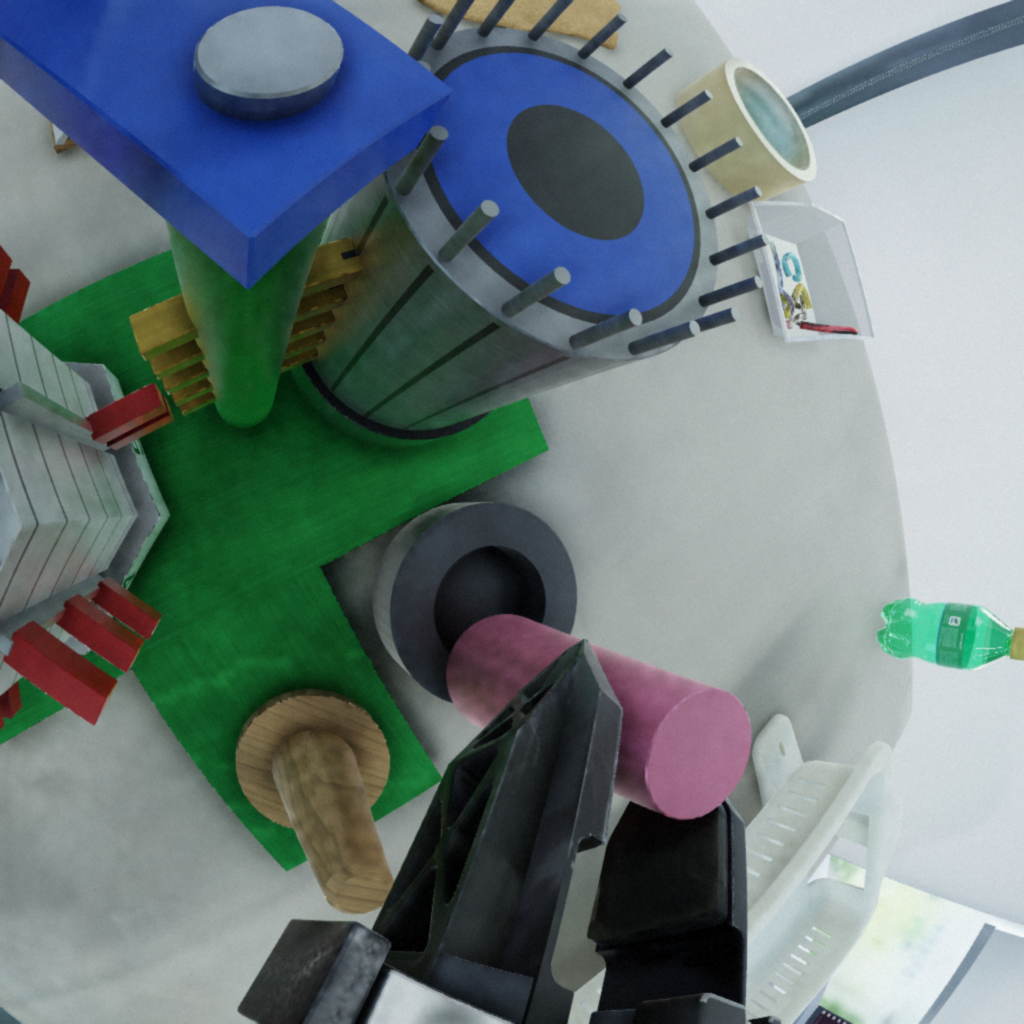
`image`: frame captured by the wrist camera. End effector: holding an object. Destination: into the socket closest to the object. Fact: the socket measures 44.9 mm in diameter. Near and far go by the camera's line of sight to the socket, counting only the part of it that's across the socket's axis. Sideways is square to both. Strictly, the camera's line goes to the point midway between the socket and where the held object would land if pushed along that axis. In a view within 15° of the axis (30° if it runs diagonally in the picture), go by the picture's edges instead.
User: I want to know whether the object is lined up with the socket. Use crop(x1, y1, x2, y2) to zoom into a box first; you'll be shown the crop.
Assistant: crop(400, 420, 950, 970)
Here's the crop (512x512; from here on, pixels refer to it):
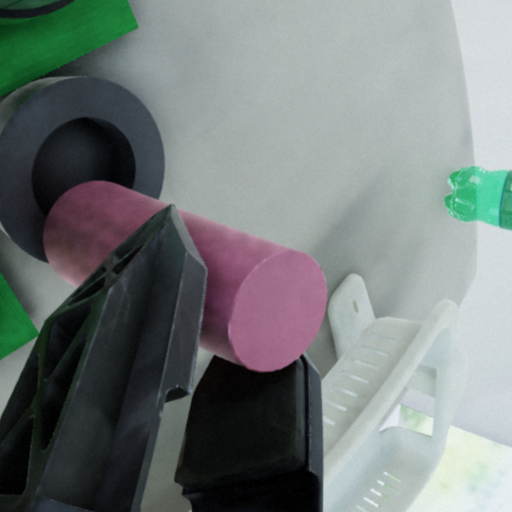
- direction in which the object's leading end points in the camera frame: [-0.34, 0.14, 0.93]

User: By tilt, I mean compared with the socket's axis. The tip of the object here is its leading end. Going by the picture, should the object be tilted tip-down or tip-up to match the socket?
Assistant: tip-up
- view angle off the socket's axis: 29°
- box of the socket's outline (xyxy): [31, 117, 135, 230]
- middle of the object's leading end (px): (97, 235)

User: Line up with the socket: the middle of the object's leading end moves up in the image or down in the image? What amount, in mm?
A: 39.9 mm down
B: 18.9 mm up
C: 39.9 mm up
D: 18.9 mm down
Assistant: B
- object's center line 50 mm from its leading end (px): (156, 262)
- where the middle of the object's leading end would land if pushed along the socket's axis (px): (85, 228)
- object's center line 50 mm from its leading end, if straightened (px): (179, 282)
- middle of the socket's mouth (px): (86, 175)
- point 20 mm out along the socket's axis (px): (111, 185)
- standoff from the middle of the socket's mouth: 10.7 mm

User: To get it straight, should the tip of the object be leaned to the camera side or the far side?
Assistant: Lean it 12° to the camera side.
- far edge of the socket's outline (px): (128, 197)
